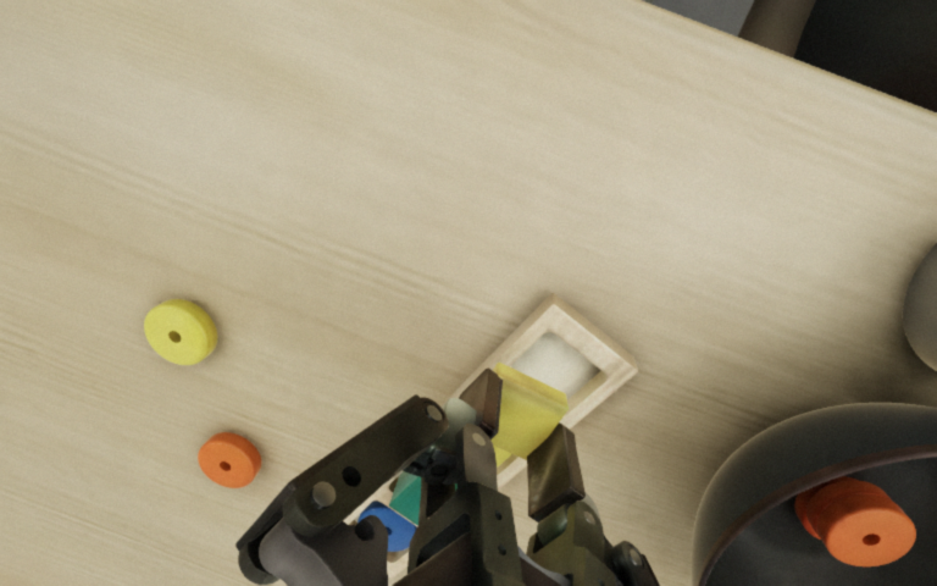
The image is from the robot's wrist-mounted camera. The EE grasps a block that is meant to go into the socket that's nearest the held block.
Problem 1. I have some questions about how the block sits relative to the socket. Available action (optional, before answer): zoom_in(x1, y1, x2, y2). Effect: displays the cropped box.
zoom_in(390, 190, 670, 470)
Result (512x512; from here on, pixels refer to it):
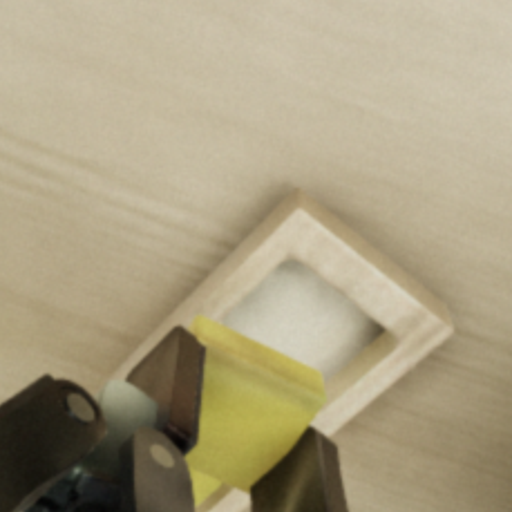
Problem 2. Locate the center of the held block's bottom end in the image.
[227, 392]
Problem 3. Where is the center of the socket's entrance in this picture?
[295, 345]
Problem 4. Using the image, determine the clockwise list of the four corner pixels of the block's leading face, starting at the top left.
[197, 311], [323, 371], [254, 467], [134, 412]
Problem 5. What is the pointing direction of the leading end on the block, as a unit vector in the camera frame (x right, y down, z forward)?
[0.08, -0.38, 0.92]
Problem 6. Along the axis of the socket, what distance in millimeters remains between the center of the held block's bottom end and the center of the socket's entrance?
32.7 mm
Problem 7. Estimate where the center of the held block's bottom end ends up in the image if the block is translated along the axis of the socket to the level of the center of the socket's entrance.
[232, 318]
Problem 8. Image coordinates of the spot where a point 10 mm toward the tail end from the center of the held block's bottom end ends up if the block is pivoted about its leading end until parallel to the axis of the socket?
[225, 419]
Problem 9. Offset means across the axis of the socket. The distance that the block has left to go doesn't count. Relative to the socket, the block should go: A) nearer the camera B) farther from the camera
B
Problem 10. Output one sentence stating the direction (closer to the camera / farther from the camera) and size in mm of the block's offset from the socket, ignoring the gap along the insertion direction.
The block is 7.8 mm closer to the camera.
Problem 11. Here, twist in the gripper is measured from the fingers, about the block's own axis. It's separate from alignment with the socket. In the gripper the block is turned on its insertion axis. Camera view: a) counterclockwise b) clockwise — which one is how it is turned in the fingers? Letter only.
a
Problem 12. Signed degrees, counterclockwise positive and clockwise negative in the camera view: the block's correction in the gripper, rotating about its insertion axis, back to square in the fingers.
-13°
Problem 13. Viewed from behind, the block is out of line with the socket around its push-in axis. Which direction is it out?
Counterclockwise
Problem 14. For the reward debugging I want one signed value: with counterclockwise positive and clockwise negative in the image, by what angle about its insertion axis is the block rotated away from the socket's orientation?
12°
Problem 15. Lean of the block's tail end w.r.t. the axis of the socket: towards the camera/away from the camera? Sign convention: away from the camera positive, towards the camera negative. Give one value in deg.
0
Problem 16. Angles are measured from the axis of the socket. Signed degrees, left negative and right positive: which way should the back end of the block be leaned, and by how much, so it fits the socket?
-3°
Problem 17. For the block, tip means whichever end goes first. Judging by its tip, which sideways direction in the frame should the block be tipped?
Right
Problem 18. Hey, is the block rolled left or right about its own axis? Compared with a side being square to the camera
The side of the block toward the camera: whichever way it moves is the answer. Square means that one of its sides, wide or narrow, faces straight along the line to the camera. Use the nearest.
right
